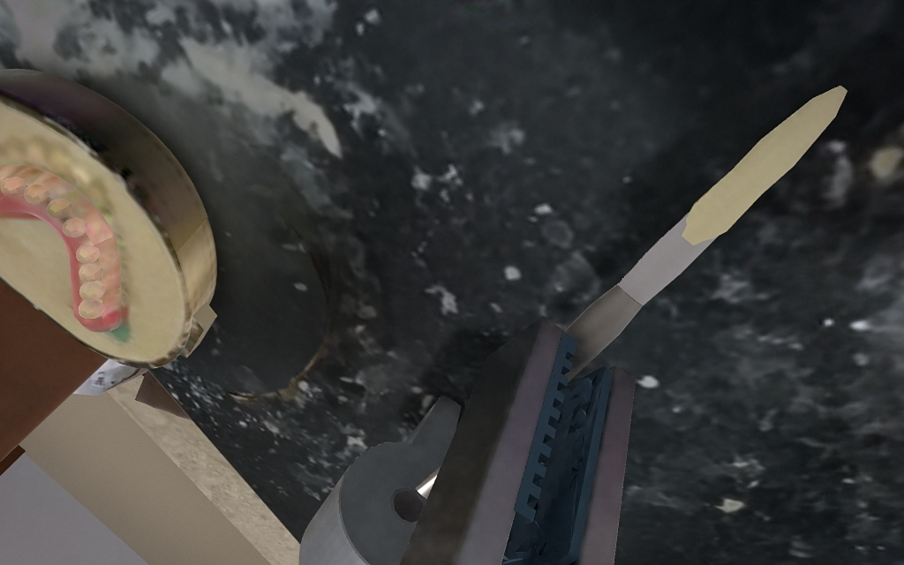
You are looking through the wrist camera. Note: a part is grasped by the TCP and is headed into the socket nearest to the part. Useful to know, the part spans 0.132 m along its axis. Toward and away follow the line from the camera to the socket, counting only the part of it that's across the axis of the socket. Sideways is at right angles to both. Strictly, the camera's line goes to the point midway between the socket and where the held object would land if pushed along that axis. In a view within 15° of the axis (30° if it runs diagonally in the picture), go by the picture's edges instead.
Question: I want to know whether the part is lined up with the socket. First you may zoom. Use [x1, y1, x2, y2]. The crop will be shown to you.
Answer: [330, 455, 440, 565]
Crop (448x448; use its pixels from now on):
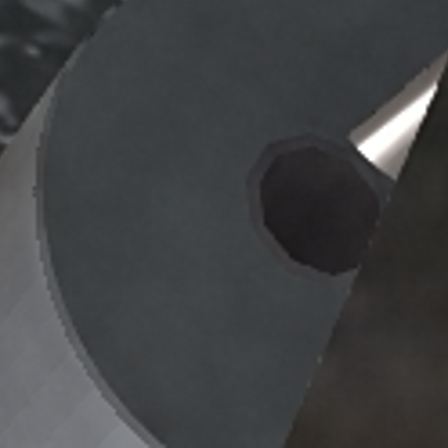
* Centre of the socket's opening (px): (321, 209)
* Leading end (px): (382, 162)
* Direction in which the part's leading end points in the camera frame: [-0.57, 0.70, 0.43]

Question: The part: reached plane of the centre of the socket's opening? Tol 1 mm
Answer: No
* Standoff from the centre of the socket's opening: 22.5 mm
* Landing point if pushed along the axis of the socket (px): (256, 296)

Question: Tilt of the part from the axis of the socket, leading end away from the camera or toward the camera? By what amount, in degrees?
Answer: 12° toward

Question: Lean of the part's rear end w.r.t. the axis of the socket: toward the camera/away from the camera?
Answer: Away

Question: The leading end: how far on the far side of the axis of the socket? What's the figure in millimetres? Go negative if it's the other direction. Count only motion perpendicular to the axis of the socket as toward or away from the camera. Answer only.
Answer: -8.9

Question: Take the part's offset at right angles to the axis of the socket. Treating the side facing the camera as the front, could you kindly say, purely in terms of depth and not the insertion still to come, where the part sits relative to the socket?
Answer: In front of it
